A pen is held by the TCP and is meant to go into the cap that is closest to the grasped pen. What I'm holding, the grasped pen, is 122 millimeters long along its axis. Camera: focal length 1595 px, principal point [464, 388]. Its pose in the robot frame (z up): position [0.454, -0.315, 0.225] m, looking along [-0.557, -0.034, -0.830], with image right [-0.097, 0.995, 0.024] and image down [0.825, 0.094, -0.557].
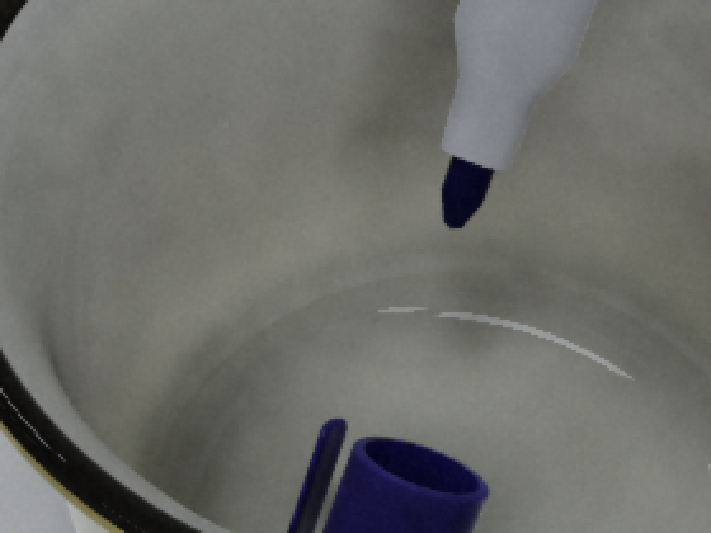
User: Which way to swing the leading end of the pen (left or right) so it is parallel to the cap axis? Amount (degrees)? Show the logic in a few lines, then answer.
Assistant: Leading end at [451, 229]
20 mm back along its center line: [516, 35]
If it were straight, that would be at [520, 36]
The difference has a component of 3.8 px left
At about 10.35 px/mm, that's 3.8 / 10.35 = 0.4 mm
Its tail end leans asin(0.4 / 20) = 1° that way, so its leading end points right
Answer: left, 1°
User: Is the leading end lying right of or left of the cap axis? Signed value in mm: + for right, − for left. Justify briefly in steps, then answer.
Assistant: Leading end at [451, 229], cap at [422, 466]
Gap along the axis ≈ 26.5 mm
Pushed straight in, it lands at [366, 466]
Its miss has a component of 52.8 px left
Scale that way ≈ 9.42 px/mm
Offset = 52.8 / 9.42 = 5.6 mm
Answer: -5.6
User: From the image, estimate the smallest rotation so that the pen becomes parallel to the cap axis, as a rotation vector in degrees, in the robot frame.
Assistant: [-1, -2, 0]
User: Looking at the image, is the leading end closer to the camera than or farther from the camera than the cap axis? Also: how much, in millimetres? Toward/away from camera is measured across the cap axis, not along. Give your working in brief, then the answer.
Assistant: Leading end at [451, 229], cap at [422, 466]
Gap along the axis ≈ 26.5 mm
Pushed straight in, it lands at [366, 466]
Its miss has a component of 18.9 px closer to the camera
Scale that way ≈ 2.93 px/mm
Offset = 18.9 / 2.93 = 6.5 mm
Answer: closer, 6.5 mm
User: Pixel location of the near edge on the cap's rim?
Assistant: [416, 484]
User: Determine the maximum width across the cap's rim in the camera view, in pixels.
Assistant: 121 px
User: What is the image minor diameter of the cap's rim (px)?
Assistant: 37 px
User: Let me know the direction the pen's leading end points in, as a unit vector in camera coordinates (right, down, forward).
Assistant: [-0.32, 0.91, 0.28]
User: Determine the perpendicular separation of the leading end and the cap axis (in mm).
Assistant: 8.5 mm
